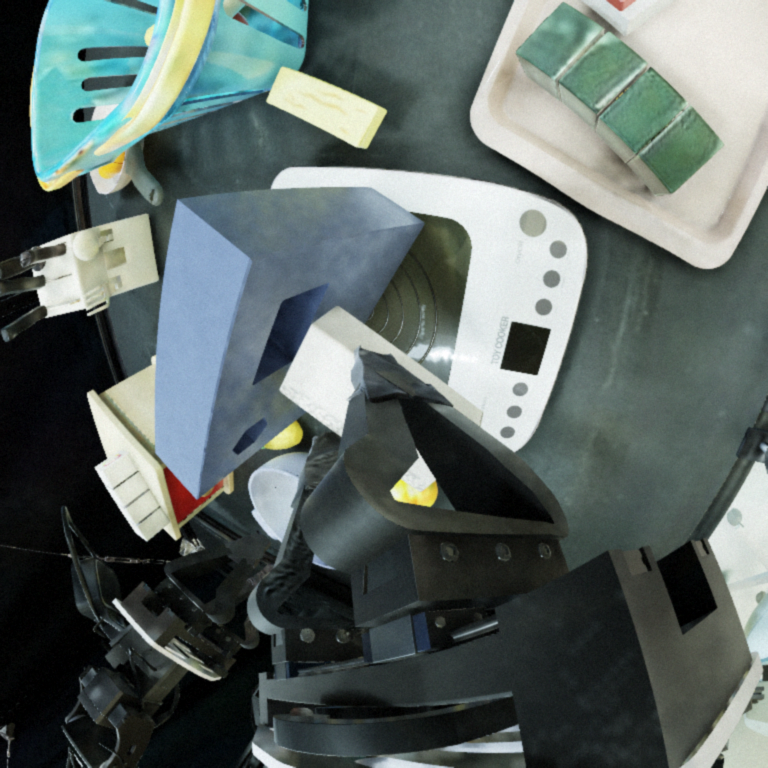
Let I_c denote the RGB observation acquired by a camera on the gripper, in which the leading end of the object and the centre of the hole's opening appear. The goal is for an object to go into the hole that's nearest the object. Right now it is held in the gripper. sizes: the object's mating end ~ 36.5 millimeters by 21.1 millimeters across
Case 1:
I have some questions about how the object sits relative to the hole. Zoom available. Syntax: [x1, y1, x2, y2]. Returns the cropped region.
[230, 240, 400, 410]
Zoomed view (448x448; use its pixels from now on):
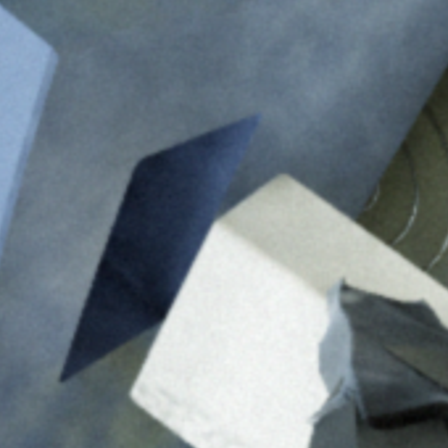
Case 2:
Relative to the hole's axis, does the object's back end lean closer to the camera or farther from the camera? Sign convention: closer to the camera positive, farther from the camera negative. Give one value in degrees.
-7
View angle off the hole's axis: 68°
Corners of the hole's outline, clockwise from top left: (137, 160), (264, 110), (170, 316), (57, 385)
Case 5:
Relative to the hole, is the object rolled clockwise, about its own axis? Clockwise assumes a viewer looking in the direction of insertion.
Yes
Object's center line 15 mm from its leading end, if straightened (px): (276, 349)
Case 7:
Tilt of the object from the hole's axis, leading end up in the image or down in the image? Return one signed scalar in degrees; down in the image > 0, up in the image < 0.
4
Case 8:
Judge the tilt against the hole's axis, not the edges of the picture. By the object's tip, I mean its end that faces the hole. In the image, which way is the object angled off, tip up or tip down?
Tip down
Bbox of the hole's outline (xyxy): [57, 110, 264, 385]
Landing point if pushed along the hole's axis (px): (177, 263)
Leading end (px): (201, 285)
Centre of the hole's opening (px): (155, 250)
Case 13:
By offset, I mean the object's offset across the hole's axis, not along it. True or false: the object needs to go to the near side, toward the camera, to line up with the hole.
True
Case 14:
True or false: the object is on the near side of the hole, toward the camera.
False
